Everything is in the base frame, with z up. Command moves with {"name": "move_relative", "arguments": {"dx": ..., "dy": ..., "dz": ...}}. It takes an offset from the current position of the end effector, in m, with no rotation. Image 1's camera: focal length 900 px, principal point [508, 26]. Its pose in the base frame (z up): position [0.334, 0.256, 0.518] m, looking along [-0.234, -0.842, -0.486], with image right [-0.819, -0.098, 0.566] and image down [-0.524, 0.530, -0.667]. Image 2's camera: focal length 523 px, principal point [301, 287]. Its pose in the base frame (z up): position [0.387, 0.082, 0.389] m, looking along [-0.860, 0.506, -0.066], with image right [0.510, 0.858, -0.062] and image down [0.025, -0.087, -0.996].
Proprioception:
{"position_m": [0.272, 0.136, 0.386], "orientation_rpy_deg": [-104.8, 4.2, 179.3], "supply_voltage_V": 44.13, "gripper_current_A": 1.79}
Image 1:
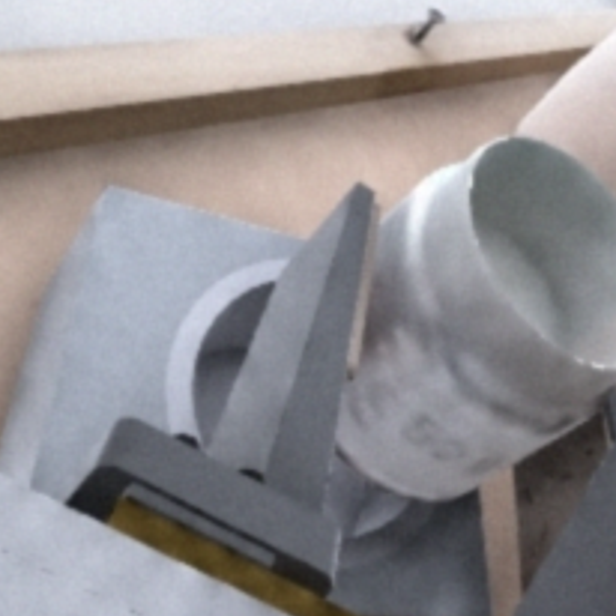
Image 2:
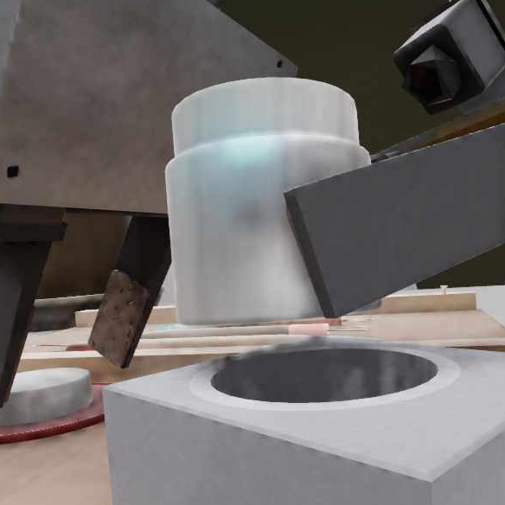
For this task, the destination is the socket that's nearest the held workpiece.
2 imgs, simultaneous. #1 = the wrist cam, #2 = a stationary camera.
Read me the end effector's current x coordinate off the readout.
0.272

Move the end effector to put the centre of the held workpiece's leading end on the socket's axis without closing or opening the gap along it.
{"name": "move_relative", "arguments": {"dx": 0.011, "dy": 0.005, "dz": 0.000}}

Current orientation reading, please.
[-104.8, 4.2, 179.3]
